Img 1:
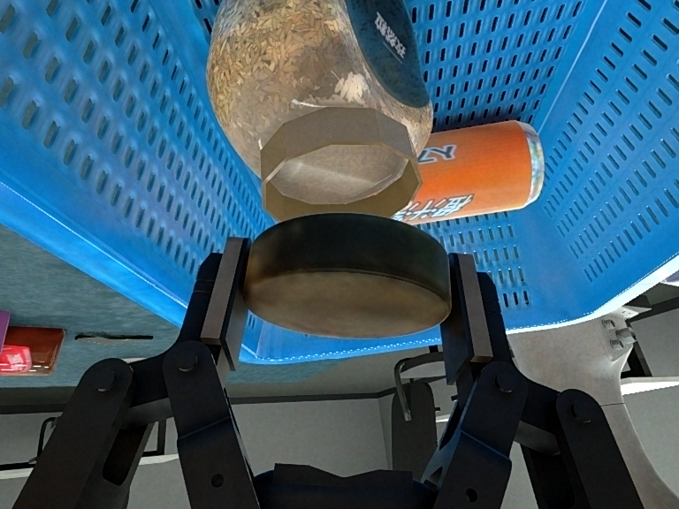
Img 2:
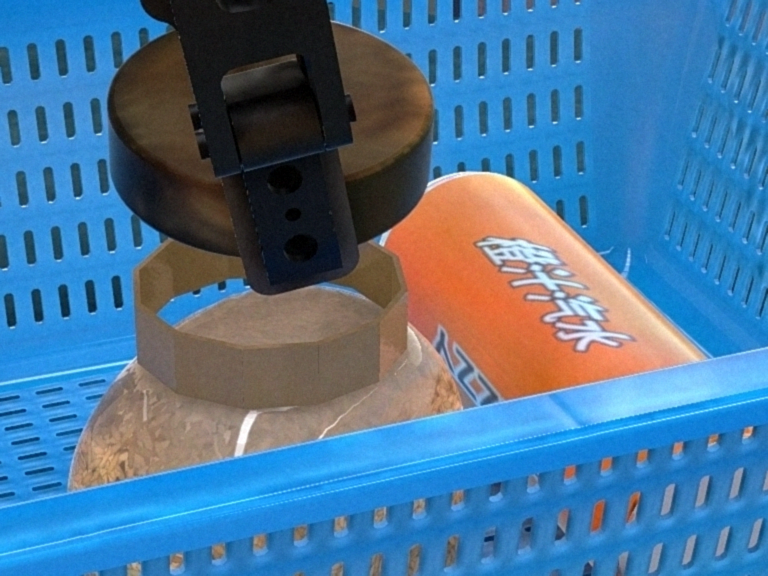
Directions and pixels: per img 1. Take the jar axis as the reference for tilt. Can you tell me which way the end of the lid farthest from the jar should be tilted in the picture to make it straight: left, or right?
Right
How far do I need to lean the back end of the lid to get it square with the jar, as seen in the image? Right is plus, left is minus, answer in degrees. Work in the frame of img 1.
10°
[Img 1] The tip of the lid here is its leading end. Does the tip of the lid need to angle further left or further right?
Further left
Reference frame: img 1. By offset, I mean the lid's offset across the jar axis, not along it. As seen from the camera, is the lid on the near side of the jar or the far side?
far
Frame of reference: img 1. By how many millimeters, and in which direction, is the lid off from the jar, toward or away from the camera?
0.6 mm away from the camera
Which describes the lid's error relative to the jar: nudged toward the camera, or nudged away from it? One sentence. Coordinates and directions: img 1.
It's nudged away from the camera.
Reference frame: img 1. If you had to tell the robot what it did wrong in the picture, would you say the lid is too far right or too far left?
I'd say it's too far left.
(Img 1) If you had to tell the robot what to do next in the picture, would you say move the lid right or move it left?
I'd say move it right.
